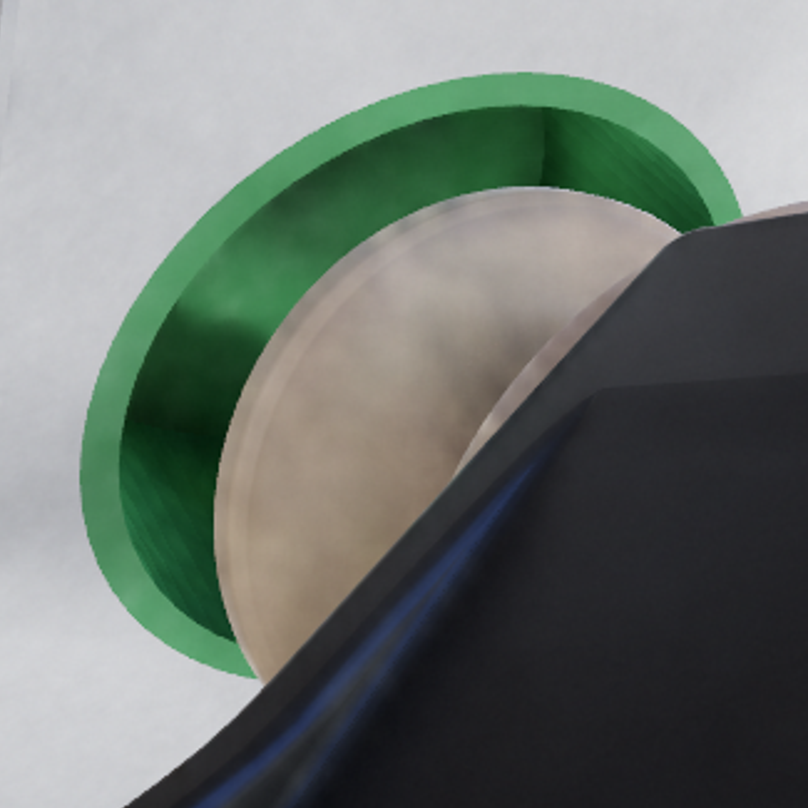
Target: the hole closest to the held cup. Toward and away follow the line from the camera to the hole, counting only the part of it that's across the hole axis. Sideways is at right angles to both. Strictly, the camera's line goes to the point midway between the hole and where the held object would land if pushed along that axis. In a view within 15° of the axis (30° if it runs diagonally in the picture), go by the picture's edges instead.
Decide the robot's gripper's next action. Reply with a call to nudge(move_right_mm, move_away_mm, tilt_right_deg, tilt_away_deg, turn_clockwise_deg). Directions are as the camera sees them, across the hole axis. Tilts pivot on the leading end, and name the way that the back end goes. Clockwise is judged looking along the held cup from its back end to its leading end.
nudge(0.4, 0.0, -12, 19, 0)
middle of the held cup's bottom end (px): (511, 483)
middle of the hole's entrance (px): (452, 399)
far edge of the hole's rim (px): (580, 561)
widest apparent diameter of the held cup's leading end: 612 px
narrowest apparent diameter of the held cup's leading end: 519 px
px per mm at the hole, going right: 14.0
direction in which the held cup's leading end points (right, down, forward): [-0.56, -0.12, 0.82]
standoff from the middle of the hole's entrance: 9.9 mm
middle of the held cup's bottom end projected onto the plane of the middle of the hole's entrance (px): (448, 403)
